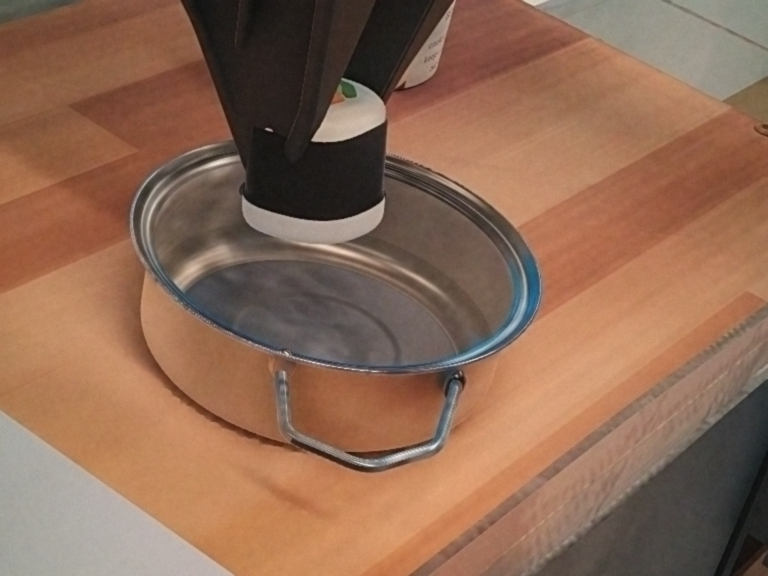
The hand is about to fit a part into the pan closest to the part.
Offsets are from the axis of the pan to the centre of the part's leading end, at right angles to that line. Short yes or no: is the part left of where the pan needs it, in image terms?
Yes

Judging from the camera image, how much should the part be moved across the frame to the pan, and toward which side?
7 mm toward the right

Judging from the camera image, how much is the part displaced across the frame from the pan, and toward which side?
7 mm toward the left

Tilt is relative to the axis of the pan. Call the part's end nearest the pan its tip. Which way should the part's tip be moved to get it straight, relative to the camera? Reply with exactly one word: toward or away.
away

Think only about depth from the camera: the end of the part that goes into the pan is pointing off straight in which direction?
Toward the camera

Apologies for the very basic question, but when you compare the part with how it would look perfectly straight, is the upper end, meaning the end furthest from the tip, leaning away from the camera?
Yes

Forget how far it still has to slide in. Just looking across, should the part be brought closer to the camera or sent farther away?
closer

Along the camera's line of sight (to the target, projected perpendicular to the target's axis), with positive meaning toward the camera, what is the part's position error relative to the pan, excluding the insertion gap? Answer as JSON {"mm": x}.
{"mm": -5}

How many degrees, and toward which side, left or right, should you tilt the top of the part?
9 degrees, right

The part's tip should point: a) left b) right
a

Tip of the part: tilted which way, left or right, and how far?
9° to the right
